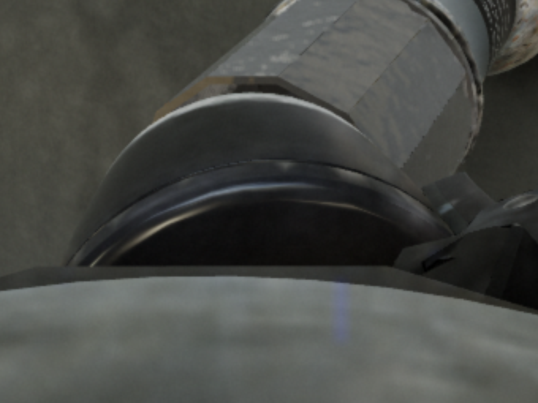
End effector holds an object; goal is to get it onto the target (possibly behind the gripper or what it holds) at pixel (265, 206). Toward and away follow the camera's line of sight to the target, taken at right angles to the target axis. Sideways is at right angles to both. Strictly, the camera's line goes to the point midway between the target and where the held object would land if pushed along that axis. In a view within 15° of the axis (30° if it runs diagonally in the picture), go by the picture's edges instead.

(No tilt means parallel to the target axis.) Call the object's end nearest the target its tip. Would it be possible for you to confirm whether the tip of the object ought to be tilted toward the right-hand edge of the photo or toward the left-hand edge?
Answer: It ought to be tilted toward the right-hand edge.
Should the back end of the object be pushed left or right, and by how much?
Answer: Left, 17°
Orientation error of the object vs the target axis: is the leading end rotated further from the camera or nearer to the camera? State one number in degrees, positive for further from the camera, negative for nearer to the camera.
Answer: +23
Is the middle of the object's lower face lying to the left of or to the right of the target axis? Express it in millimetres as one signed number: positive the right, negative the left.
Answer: +2.0
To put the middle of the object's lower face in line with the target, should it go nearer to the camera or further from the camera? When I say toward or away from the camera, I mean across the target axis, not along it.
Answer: further
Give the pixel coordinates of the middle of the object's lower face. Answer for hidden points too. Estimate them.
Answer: (250, 243)
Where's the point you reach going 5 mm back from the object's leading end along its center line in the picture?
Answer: (251, 257)
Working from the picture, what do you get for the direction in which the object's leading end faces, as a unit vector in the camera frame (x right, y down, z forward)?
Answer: [-0.12, -0.33, 0.93]
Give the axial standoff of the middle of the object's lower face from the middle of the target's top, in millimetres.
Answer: 16.2 mm
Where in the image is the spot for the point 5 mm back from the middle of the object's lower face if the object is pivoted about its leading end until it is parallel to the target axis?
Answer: (236, 259)
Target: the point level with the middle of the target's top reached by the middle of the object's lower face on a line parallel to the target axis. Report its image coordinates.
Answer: (289, 197)
